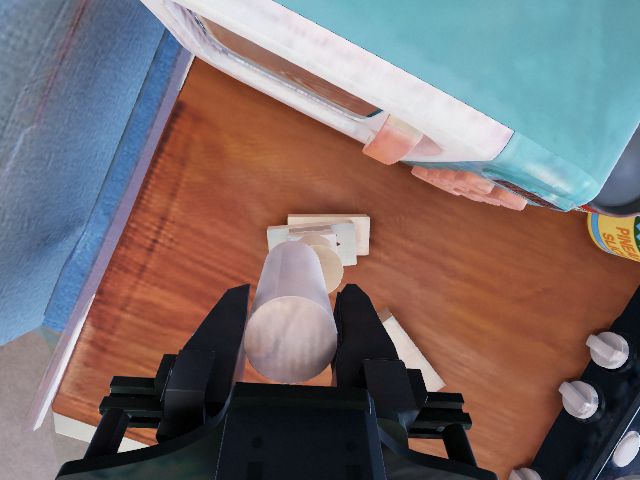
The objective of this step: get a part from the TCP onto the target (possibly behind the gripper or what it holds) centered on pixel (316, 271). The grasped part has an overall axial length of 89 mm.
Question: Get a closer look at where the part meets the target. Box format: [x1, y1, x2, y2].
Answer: [180, 180, 390, 390]
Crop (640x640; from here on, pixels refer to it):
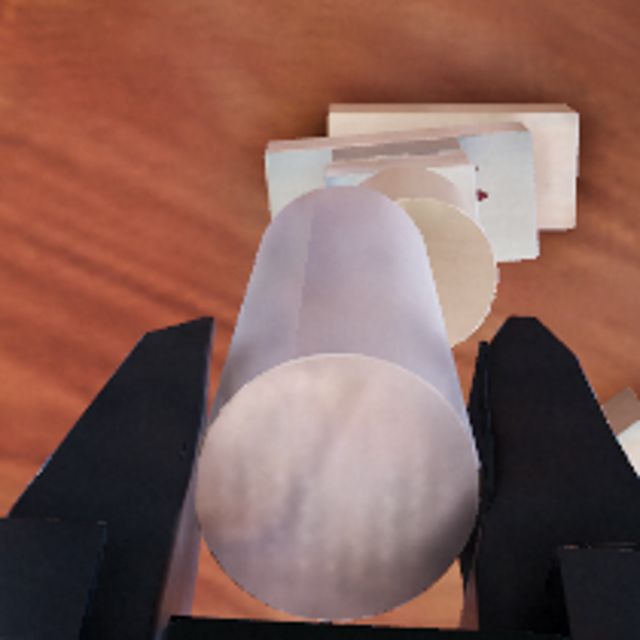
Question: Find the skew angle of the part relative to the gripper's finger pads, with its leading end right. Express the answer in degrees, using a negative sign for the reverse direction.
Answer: 1
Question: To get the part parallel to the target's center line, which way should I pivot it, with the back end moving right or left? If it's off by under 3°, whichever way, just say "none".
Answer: none
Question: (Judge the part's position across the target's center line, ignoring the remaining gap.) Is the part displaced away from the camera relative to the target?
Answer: No
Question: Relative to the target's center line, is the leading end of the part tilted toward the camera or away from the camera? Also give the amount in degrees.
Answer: 1° away
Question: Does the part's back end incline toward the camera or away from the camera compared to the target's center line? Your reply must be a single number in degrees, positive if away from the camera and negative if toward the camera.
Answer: -1
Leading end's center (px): (342,267)
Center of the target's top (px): (416,278)
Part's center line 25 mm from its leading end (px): (341,309)
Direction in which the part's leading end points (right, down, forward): [-0.06, -0.19, 0.98]
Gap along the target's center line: 3.5 mm
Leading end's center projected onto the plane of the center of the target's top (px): (342,262)
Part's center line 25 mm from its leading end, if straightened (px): (344,311)
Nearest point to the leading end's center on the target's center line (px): (417,283)
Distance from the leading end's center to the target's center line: 13.6 mm
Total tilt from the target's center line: 1°
